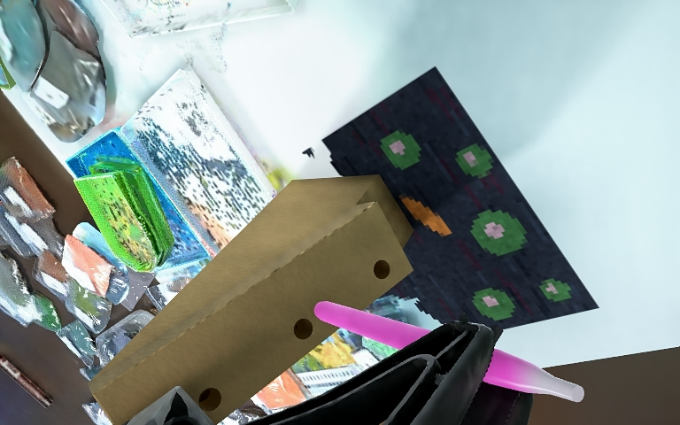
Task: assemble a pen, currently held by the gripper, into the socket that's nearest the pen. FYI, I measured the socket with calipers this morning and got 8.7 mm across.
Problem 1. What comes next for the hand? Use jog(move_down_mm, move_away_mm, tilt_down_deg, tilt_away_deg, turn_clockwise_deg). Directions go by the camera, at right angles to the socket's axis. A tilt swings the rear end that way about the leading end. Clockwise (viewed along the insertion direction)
jog(8.6, 8.9, -3, 4, 0)
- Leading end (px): [321, 309]
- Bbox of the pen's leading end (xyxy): [313, 301, 329, 318]
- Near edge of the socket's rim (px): [293, 327]
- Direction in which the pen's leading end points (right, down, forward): [-0.39, 0.04, 0.92]
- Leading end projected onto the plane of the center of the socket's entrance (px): [288, 304]
